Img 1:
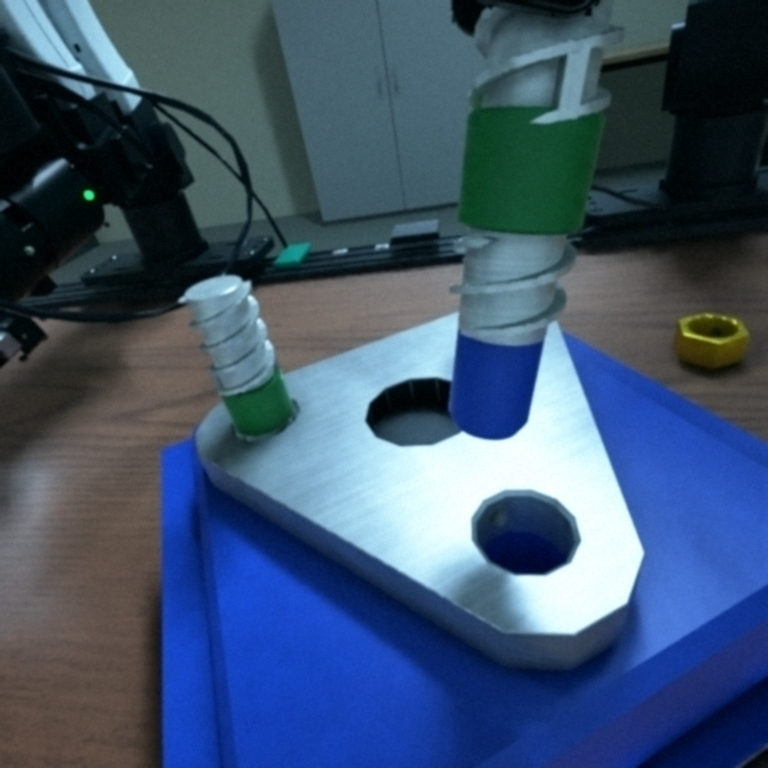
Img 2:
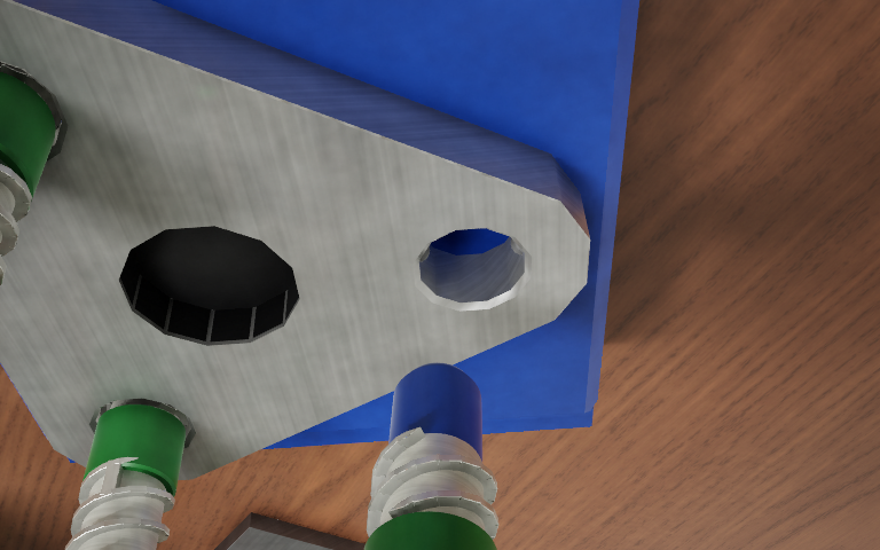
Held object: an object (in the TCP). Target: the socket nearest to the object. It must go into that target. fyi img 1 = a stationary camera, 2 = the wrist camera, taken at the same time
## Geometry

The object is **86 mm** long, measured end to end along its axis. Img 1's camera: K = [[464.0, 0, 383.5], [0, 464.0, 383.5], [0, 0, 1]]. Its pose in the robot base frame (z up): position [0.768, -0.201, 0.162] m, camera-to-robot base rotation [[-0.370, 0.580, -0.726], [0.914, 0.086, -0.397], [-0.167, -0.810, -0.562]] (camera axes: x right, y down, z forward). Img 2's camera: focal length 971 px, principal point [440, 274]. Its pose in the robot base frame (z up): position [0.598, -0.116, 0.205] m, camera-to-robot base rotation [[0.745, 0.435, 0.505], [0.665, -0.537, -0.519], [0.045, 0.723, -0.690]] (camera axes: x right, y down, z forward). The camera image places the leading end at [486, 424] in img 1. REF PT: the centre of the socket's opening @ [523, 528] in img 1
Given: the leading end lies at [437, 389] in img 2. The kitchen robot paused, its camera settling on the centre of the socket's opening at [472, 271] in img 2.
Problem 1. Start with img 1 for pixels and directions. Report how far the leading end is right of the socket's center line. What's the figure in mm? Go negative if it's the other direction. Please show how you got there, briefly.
Leading end at [486, 424], socket at [523, 528]
Gap along the axis ≈ 26.2 mm
Pushed straight in, it lands at [491, 509]
Its miss has a component of 32.2 px left
Scale that way ≈ 4.52 px/mm
Offset = 32.2 / 4.52 = 7.1 mm
So: -7.1

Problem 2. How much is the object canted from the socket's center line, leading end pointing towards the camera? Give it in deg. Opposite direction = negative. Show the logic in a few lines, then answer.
If it were straight, the object would be seen about 49° from end-on
It's seen about 60° from end-on
Its rear end leans 60 - 49 = 11° farther from the camera, so its leading end points closer to the camera
So: 11

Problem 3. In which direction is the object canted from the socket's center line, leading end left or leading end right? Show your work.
Leading end at [486, 424]
50 mm back along its center line: [529, 149]
If it were straight, that would be at [471, 158]
The difference has a component of 59.1 px right
At about 6.98 px/mm, that's 59.1 / 6.98 = 8.5 mm
Its rear end leans asin(8.5 / 50) = 10° that way, so its leading end points left
So: left

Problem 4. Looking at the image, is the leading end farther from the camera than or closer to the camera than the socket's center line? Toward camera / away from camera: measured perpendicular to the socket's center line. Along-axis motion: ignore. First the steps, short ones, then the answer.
Img 1: leading end at [486, 424], socket at [523, 528]
Img 2: leading end at [437, 389], socket at [472, 271]
Let g be the gap along the axis, d the offset away from img 1's camera, and s the offset to the right in img 1
s ≈ -7.1 mm
In img 1 it looks 19.7 mm out along the axis: 0.61 g + 0.79 d + 0.04 s = 19.7
In img 2 it looks 20.9 mm out along the axis: 0.72 g - 0.4 d - 0.56 s = 20.9
Solving: g = 26.3 mm, d = 5.0 mm
So: farther
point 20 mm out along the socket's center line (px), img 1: [524, 464]
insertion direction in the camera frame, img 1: [0.17, 0.81, 0.56]
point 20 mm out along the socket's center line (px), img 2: [480, 349]
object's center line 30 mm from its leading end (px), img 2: [432, 513]
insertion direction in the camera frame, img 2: [-0.04, -0.72, 0.69]
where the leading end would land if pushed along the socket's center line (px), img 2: [432, 284]
